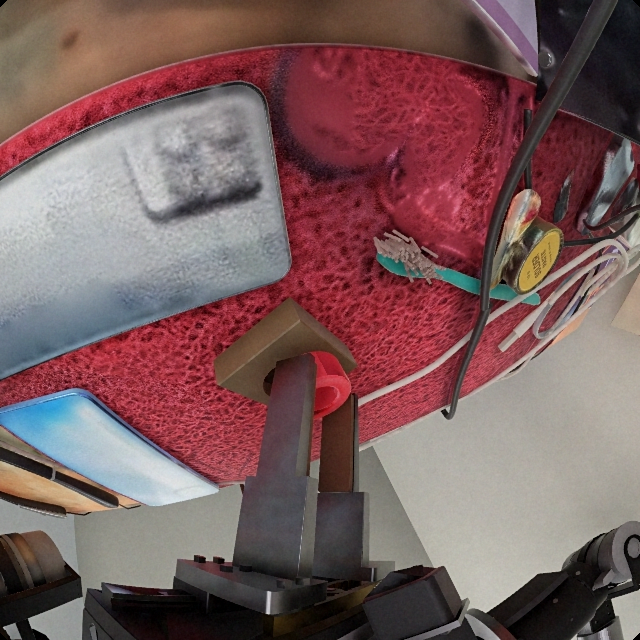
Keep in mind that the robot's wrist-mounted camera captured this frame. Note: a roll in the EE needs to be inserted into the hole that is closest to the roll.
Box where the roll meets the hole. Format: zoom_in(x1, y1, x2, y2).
zoom_in(240, 290, 400, 450)
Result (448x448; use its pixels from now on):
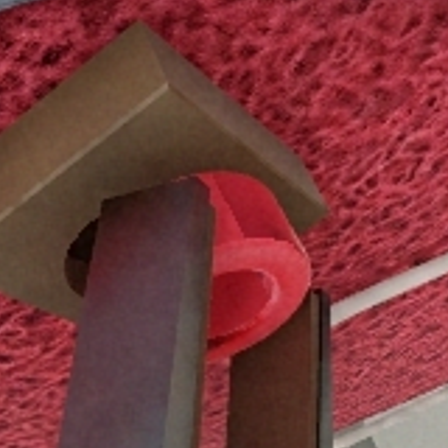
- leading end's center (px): (188, 237)
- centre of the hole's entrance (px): (155, 251)
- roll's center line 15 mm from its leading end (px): (221, 307)
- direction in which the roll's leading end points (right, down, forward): [-0.36, -0.61, 0.71]
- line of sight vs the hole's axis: 56°
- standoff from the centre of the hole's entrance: 1.5 mm
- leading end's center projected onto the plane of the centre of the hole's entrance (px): (185, 230)

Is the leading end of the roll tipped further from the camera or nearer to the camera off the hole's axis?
further

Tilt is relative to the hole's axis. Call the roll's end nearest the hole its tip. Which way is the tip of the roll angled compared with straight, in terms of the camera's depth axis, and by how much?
Away from the camera, 3°

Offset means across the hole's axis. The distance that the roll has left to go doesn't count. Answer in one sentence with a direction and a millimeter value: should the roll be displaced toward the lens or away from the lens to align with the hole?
It should be displaced 2.4 mm away from the lens.

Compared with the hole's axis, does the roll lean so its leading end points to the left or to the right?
left

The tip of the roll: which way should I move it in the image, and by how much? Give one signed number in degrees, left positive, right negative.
-2°
